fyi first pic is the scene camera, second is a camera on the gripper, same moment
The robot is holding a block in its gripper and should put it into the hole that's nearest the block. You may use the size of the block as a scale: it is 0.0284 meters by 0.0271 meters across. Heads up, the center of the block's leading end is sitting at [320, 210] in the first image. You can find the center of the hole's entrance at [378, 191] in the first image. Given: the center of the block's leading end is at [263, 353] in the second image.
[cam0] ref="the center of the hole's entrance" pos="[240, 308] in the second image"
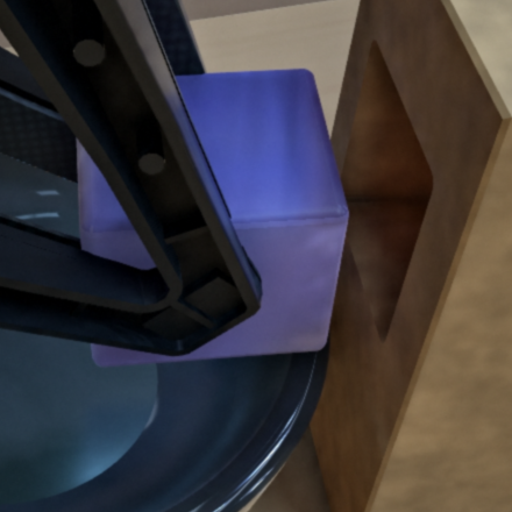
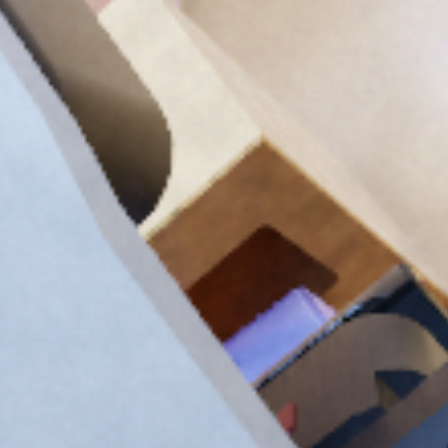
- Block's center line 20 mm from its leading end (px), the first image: [171, 219]
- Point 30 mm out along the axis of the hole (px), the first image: [149, 199]
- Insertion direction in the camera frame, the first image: [0.98, -0.04, 0.18]
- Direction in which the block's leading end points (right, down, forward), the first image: [0.99, -0.06, 0.11]
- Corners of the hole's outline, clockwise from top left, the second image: [127, 339], [265, 222], [342, 278], [219, 381]
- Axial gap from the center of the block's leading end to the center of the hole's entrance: 6.4 mm
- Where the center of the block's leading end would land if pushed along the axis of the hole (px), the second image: [244, 325]
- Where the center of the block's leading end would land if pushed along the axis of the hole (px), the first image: [366, 208]
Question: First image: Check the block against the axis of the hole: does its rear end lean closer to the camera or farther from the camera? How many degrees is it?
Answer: 4° farther
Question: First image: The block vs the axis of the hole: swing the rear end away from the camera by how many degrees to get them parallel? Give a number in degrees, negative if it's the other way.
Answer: -4
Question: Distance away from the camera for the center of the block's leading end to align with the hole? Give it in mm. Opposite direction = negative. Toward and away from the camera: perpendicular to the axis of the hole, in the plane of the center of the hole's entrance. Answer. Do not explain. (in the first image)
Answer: -5.3
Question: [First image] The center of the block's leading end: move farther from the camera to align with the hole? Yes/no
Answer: No
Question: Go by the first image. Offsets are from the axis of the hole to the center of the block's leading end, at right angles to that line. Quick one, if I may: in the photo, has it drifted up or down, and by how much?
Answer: Down, 2.2 mm
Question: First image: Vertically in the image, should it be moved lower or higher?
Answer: Higher
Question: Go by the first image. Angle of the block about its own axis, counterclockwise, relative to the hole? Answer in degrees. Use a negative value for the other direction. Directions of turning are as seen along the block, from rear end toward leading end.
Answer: -3
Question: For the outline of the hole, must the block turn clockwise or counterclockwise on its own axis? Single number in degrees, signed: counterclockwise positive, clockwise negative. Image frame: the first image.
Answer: 3
